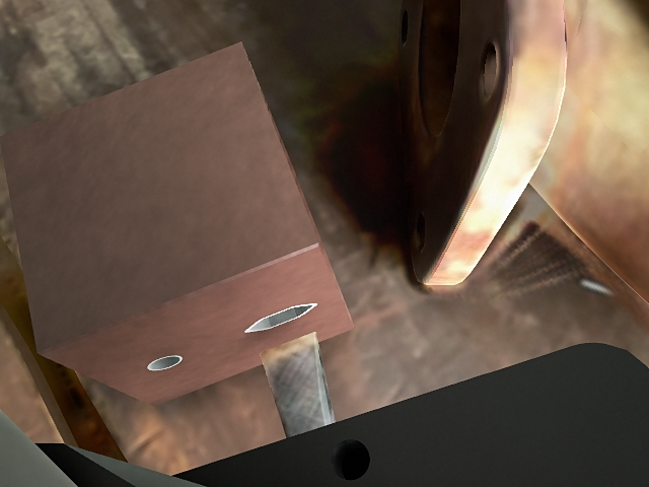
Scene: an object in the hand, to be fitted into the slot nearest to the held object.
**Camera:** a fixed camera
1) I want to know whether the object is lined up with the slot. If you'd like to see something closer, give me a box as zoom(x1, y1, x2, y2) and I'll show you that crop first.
zoom(180, 280, 320, 420)
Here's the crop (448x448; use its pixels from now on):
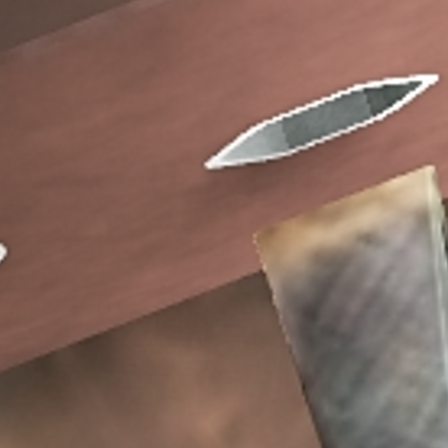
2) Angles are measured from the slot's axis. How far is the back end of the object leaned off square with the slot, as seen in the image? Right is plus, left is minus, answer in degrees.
-3°
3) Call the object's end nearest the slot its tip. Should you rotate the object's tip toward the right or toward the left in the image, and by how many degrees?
Toward the left, 3°
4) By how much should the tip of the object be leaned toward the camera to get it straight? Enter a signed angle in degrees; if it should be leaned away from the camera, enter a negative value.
7°
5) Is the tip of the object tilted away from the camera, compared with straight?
Yes
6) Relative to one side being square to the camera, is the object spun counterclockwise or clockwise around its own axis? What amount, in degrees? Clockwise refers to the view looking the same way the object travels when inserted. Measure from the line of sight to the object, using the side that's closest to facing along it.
Counterclockwise, 13°
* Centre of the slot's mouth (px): [321, 121]
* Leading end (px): [343, 201]
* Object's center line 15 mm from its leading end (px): [387, 365]
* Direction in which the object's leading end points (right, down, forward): [-0.26, -0.81, 0.53]
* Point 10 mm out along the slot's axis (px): [357, 228]
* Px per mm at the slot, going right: 11.8
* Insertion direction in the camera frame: [-0.33, -0.85, 0.41]
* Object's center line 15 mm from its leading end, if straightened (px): [399, 368]
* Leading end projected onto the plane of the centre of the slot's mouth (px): [316, 123]
